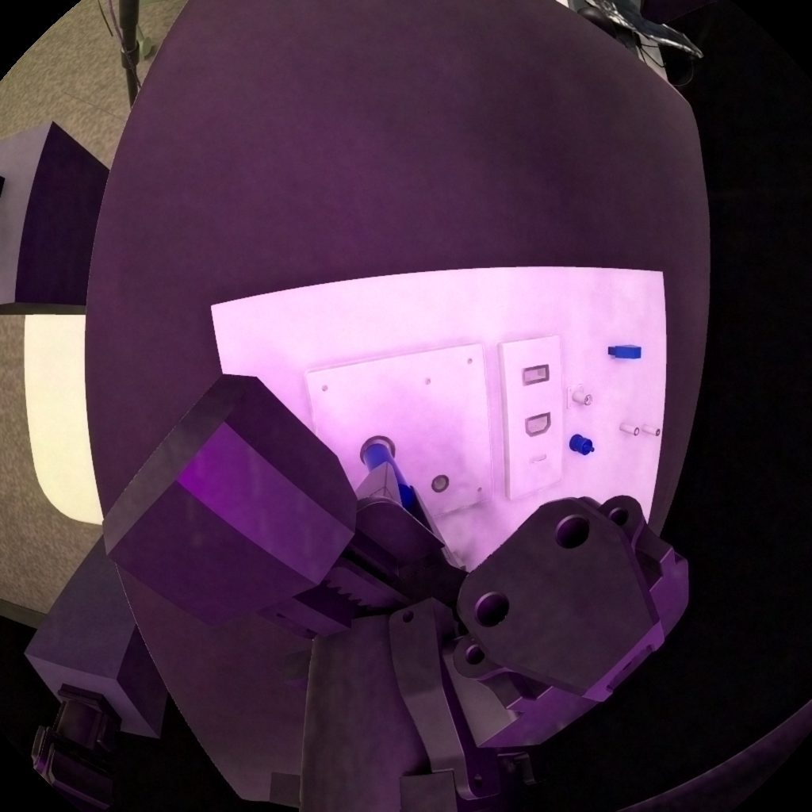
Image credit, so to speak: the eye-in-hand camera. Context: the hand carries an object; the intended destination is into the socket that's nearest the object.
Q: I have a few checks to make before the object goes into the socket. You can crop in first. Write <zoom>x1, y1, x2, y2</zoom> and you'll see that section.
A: <zoom>320, 390, 420, 490</zoom>
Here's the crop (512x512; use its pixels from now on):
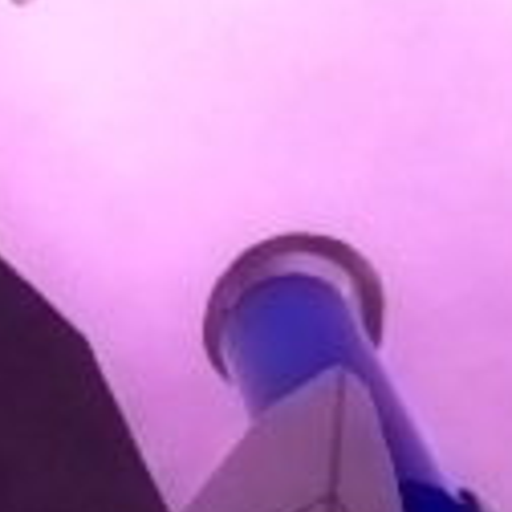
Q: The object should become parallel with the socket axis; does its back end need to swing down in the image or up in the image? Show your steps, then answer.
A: Leading end at (288, 335)
10 mm back along its center line: (305, 373)
If it were straight, that would be at (308, 366)
The difference has a component of 6.9 px down in the image
At about 8.4 px/mm, that's 6.9 / 8.4 = 0.8 mm
Its back end leans asin(0.8 / 10) = 5° that way, so its leading end points up in the image
So: up
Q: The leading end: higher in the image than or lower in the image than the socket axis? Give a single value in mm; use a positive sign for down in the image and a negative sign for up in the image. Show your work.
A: Leading end at (288, 335), socket at (294, 322)
Gap along the axis ≈ 4.8 mm
Pushed straight in, it lands at (279, 321)
Its miss has a component of 1.7 px up in the image
Scale that way ≈ 7.95 px/mm
Offset = 1.7 / 7.95 = 0.2 mm
So: -0.2
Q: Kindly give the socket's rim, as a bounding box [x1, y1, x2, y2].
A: [224, 252, 363, 389]
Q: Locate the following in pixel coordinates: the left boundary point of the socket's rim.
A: (222, 329)
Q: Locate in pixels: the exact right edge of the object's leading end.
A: (356, 329)
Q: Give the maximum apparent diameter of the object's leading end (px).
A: 139 px
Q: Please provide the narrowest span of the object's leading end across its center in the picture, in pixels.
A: 123 px
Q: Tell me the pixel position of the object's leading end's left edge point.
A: (219, 341)
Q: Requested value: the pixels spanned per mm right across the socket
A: 8.3
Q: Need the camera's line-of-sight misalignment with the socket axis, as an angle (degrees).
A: 24°
